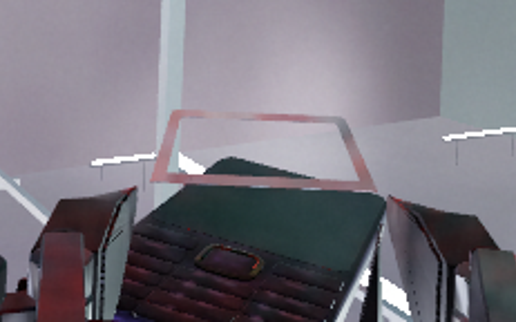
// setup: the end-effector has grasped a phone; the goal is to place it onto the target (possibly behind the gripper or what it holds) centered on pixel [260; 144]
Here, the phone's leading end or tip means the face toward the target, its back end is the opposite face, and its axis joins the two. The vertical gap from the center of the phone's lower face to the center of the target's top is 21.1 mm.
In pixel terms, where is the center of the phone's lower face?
(256, 229)

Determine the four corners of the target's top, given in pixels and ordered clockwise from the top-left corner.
(171, 108), (345, 115), (379, 193), (148, 183)

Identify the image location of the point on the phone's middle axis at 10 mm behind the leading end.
(248, 269)

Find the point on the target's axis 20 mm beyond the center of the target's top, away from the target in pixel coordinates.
(257, 225)

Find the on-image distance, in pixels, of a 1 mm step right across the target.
4.0

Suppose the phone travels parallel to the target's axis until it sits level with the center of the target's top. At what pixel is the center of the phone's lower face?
(259, 144)

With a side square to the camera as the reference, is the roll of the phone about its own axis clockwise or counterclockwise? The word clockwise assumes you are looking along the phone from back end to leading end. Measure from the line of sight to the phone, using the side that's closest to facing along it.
counterclockwise

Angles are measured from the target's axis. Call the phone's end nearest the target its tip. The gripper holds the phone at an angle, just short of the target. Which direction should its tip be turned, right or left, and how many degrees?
Left, 8.3 degrees

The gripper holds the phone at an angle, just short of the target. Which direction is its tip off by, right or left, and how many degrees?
Right, 8.3 degrees

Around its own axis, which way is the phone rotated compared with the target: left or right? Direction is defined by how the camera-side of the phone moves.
left

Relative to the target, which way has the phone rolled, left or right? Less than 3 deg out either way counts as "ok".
left

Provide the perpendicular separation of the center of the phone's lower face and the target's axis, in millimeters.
0
